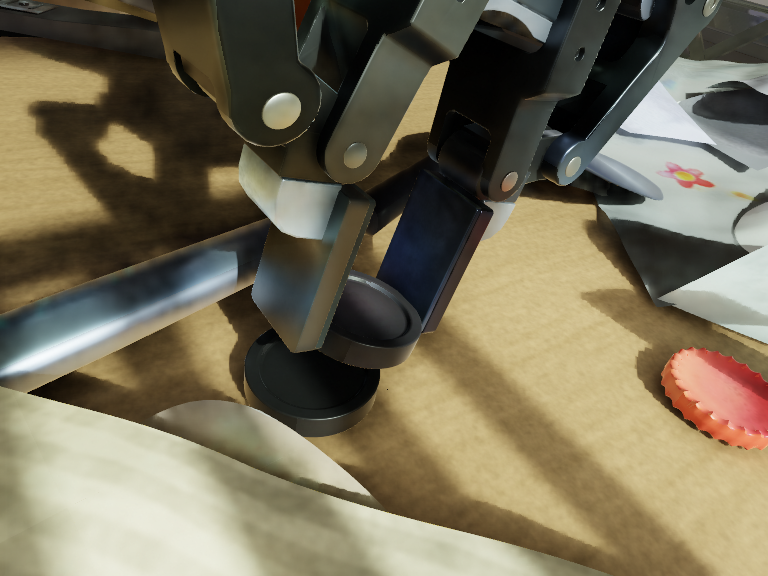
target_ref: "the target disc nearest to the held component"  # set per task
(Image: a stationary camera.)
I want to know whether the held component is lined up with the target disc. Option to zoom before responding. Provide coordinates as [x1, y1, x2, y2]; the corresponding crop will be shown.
[210, 200, 530, 520]
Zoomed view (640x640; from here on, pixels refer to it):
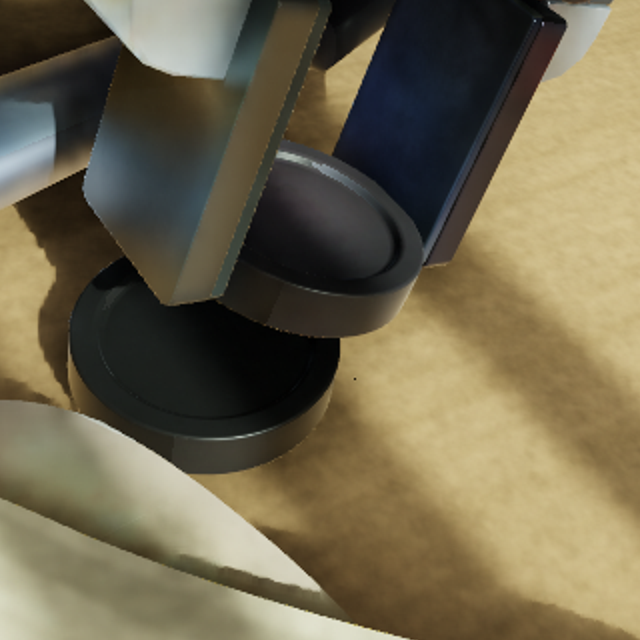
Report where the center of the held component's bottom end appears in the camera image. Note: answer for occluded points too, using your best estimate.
(283, 250)
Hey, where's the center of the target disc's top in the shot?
(208, 328)
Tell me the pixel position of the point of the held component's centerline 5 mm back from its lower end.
(297, 217)
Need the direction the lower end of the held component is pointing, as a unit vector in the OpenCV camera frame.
[-0.37, 0.81, 0.46]
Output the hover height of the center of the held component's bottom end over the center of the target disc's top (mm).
5.8 mm
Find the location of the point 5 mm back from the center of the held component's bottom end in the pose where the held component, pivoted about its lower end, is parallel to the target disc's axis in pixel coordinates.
(289, 219)
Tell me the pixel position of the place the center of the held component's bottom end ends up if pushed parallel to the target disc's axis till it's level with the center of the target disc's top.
(277, 283)
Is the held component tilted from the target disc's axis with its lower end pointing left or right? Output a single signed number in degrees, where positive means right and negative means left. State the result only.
-11.4
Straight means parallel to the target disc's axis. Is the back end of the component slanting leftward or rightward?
It slants rightward.
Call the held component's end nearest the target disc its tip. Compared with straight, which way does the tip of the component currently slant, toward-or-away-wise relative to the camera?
Toward the camera
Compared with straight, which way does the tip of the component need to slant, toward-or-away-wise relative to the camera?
Away from the camera
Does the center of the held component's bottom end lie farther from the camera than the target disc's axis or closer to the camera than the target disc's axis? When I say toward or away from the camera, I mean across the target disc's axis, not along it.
Farther
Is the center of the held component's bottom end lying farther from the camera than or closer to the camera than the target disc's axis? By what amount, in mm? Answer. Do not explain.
Farther, 9.4 mm
